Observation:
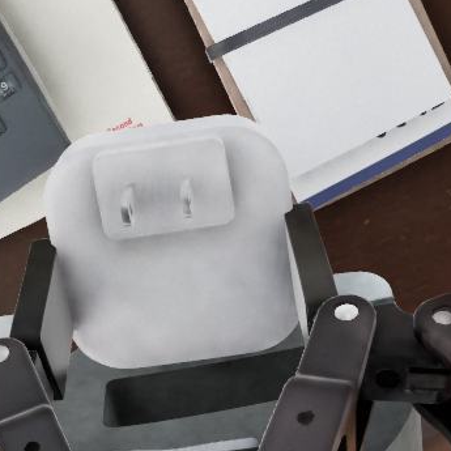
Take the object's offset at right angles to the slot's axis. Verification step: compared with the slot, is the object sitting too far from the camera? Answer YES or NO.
YES
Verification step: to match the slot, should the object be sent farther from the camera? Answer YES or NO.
NO
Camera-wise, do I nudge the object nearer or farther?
nearer
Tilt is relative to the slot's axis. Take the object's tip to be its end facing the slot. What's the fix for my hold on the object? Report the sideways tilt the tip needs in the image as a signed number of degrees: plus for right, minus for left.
2°
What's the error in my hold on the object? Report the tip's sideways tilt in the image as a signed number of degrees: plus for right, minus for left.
-2°
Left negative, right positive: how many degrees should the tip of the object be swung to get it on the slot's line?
2°
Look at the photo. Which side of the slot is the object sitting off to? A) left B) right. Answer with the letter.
A
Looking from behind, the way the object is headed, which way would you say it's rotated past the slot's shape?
Clockwise.
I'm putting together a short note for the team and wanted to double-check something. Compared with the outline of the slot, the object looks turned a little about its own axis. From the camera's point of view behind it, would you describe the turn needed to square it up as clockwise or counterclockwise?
Counterclockwise
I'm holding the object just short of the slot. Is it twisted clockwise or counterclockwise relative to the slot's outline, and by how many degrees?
Clockwise, 2 degrees.
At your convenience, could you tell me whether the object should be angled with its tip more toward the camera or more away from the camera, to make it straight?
Away
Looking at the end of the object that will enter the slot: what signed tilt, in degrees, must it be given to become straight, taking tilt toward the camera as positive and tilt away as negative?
-3°
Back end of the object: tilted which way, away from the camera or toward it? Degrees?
Away from the camera, 3°
